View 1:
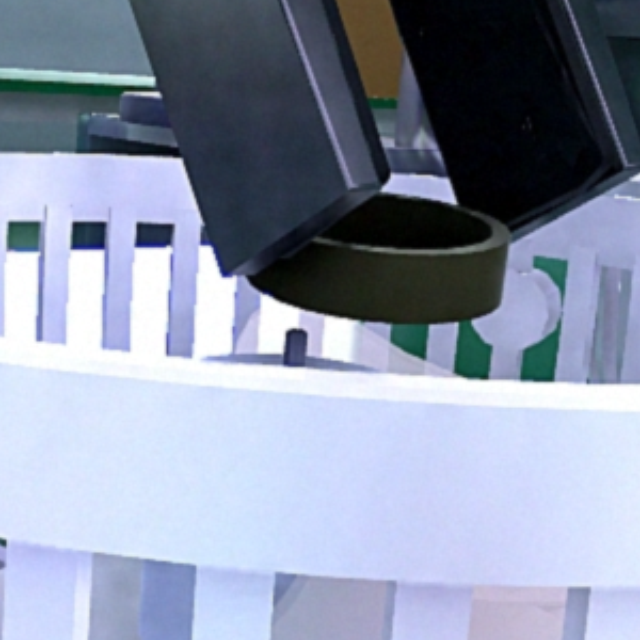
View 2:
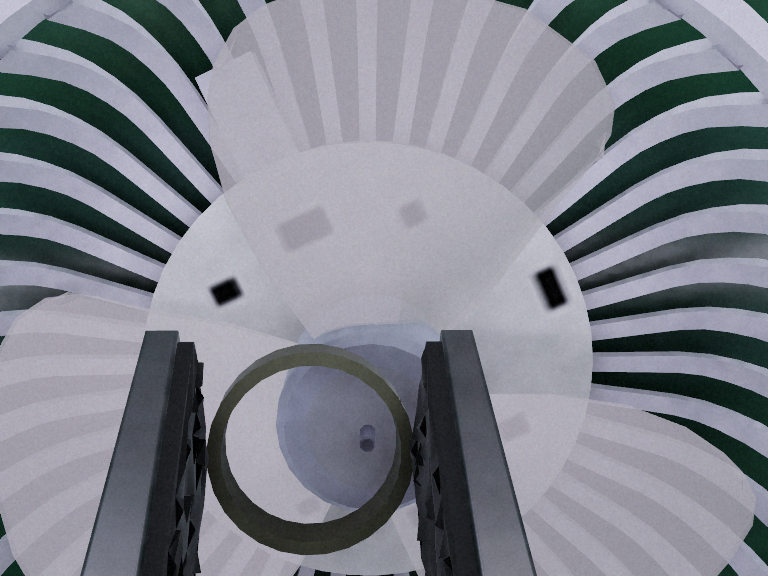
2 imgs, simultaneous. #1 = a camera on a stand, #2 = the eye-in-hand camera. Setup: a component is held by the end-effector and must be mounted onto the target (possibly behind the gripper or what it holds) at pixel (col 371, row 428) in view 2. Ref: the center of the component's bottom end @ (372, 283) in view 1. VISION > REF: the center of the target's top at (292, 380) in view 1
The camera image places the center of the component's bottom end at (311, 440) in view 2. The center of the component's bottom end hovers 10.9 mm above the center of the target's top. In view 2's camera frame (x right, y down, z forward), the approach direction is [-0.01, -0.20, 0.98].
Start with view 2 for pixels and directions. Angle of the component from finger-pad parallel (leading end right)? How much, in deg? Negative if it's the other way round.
0
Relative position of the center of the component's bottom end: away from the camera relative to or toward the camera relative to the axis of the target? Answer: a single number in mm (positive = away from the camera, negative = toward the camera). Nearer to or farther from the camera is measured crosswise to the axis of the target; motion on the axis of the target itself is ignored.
-1
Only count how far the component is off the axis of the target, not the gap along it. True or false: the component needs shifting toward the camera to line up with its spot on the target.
False
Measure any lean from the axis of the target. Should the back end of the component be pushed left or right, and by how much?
Left, 3°
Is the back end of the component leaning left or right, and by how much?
Right, 3°
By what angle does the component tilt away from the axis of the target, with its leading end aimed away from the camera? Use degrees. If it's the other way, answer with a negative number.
6
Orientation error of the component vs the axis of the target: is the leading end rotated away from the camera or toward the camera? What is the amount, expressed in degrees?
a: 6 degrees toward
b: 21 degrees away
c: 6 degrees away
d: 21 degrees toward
c
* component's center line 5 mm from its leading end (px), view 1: (377, 240)
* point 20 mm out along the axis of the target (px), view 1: (306, 200)
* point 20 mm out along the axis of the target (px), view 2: (371, 479)
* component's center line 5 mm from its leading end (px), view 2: (311, 450)
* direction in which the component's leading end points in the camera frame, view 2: [-0.08, -0.09, 0.99]
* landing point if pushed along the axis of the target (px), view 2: (315, 415)
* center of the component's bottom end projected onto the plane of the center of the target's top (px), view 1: (364, 379)
